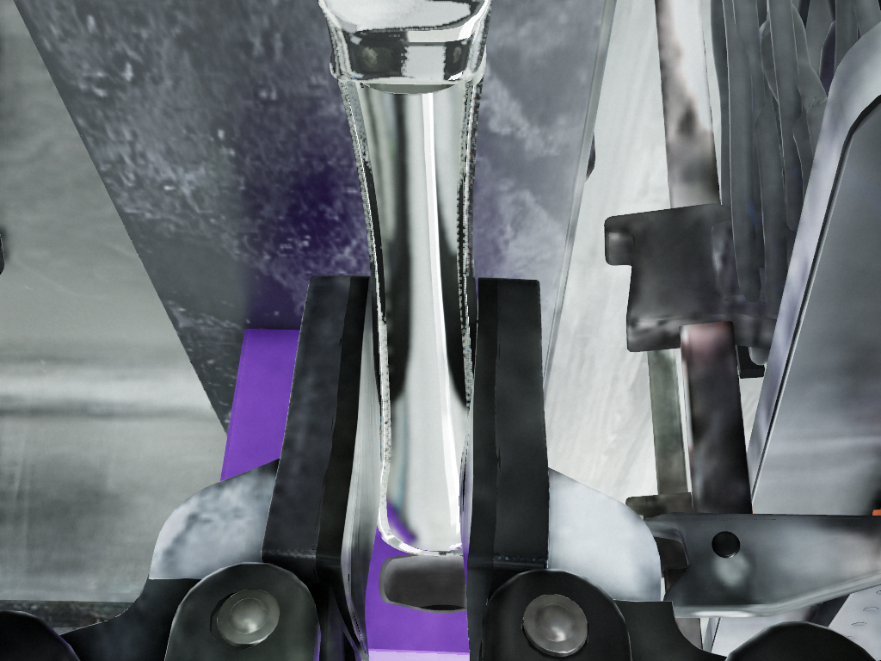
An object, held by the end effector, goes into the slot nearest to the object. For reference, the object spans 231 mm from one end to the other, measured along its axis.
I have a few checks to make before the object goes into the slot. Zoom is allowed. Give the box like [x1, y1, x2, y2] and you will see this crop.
[260, 330, 590, 660]
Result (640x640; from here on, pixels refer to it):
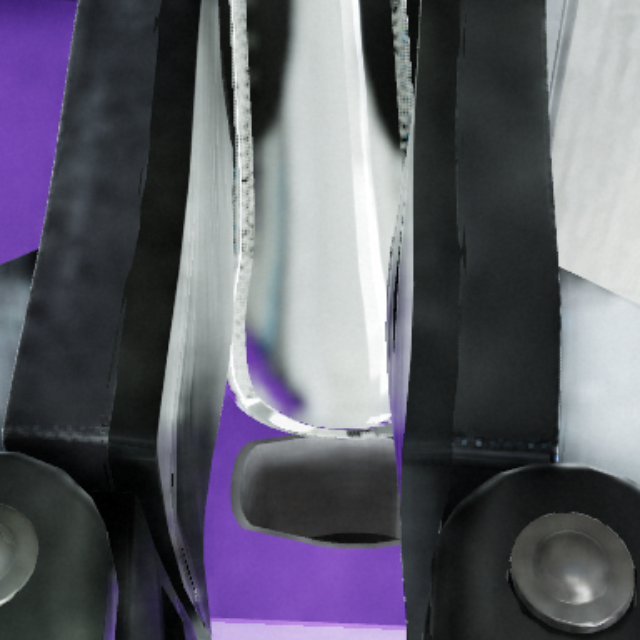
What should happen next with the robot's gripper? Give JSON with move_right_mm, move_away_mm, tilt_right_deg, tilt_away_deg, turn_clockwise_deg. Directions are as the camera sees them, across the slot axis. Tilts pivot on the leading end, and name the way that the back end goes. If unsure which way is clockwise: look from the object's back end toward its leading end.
{"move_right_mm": -0.1, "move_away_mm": 0.1, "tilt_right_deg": -1, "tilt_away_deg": -1, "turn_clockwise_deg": 0}
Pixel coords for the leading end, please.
x=343, y=400
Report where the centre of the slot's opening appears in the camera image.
x=350, y=488
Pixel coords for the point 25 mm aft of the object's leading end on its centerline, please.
x=338, y=287
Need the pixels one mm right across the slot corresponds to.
10.0
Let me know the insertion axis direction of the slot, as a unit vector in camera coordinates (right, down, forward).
[0.03, 0.49, 0.87]
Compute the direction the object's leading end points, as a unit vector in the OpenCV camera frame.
[0.01, 0.52, 0.86]
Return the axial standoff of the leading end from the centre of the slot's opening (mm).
28
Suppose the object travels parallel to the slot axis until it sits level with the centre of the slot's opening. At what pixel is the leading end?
x=351, y=489
